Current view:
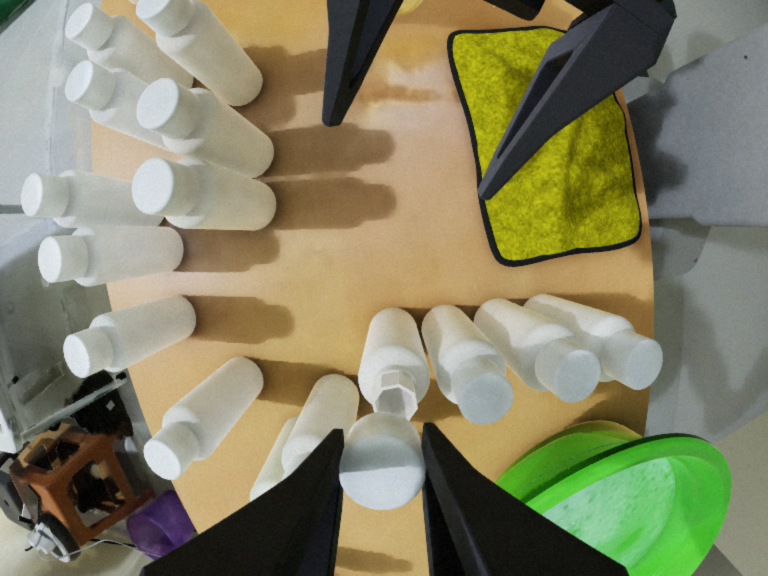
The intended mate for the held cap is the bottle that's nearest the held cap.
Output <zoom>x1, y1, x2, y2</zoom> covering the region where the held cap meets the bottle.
<zoom>280, 330, 470, 520</zoom>
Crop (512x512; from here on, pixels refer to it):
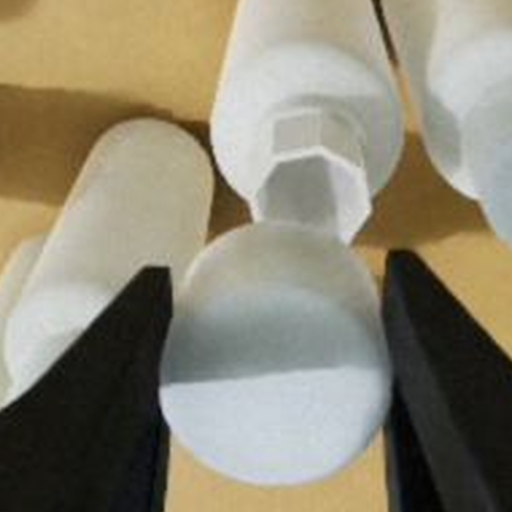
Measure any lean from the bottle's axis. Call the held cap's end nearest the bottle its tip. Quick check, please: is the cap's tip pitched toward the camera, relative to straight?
No
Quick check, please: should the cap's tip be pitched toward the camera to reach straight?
Yes
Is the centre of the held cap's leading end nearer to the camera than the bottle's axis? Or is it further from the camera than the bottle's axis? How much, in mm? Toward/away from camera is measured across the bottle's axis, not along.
Nearer, 2 mm
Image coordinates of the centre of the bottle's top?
[309, 202]
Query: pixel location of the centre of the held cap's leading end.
[278, 312]
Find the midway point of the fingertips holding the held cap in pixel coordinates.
[277, 297]
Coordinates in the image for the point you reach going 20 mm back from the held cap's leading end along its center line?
[275, 381]
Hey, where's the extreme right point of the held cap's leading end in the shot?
[379, 312]
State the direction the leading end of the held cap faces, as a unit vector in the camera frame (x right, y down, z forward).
[0.01, 0.04, 1.00]
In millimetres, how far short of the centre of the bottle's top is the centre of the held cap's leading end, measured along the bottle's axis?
36 mm
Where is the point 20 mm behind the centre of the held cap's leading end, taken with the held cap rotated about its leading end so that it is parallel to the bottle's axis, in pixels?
[274, 408]
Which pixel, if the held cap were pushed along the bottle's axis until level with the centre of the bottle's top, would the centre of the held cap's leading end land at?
[282, 192]
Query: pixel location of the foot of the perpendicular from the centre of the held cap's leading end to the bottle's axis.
[311, 324]
